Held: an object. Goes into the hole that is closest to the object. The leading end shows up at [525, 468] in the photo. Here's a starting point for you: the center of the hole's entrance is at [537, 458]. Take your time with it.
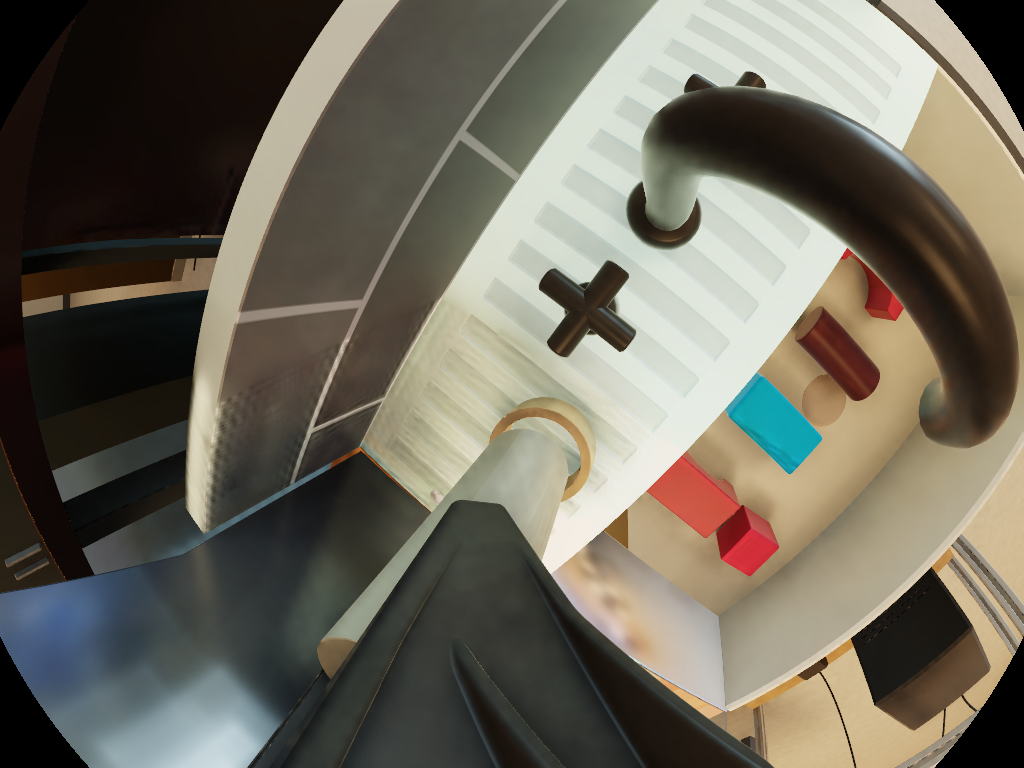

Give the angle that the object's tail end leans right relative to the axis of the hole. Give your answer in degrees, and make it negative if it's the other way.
4

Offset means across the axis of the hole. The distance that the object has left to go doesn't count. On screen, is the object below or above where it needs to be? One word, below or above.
above

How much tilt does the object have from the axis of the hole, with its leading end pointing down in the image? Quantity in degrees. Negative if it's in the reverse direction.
-1

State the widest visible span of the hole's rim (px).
86 px

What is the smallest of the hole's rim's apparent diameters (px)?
76 px

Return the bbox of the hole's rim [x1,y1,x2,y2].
[497, 417, 580, 496]

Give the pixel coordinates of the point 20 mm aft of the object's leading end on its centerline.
[508, 498]

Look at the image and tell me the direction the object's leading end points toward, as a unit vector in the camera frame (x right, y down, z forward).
[0.26, -0.24, 0.93]

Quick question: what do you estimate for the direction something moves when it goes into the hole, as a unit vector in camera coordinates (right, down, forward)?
[0.33, -0.22, 0.92]

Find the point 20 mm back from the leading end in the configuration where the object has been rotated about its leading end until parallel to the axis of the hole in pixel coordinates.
[504, 497]

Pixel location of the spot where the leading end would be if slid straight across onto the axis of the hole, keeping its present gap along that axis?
[523, 478]

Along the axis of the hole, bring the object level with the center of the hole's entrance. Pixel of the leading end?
[538, 449]

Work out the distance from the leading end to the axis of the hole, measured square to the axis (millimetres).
3.8 mm
